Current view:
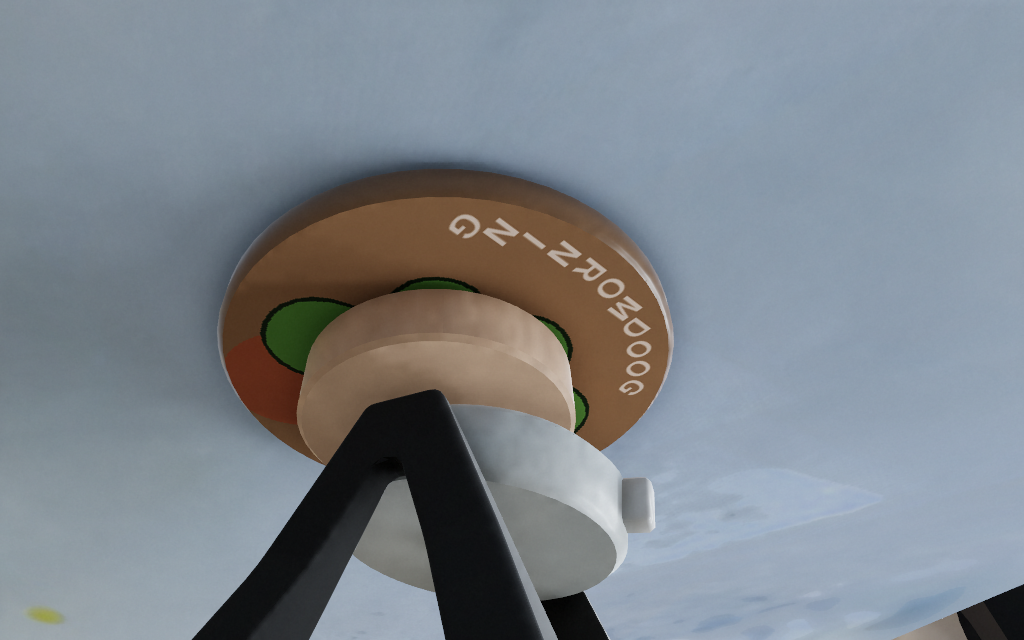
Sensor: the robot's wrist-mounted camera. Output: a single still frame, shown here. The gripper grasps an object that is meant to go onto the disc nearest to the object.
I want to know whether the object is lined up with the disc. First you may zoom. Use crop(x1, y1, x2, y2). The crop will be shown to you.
crop(280, 50, 840, 610)
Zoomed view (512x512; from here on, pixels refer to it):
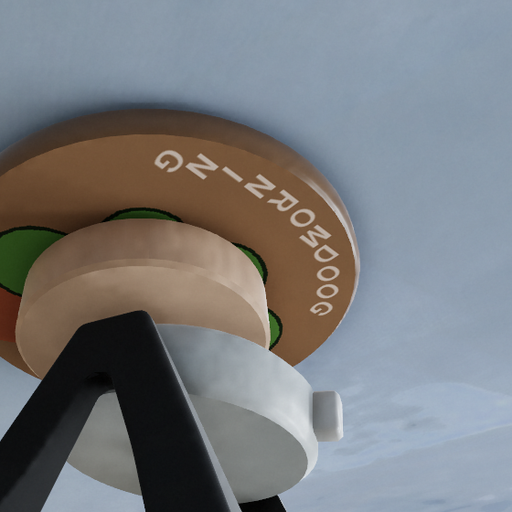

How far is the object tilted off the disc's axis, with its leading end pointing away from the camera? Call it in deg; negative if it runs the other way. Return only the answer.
-3

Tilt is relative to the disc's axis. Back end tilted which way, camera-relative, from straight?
Away from the camera.

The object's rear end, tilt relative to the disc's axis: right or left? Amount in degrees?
left, 8 degrees

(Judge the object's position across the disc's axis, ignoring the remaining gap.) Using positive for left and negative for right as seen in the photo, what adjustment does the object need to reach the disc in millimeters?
+9.6 mm

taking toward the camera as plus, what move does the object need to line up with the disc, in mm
+3.6 mm
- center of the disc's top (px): (144, 348)
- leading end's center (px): (187, 390)
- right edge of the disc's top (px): (270, 348)
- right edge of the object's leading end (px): (309, 405)
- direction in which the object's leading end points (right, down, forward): [0.10, -0.74, 0.66]
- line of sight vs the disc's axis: 54 degrees
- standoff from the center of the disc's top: 8.7 mm
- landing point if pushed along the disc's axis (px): (186, 357)
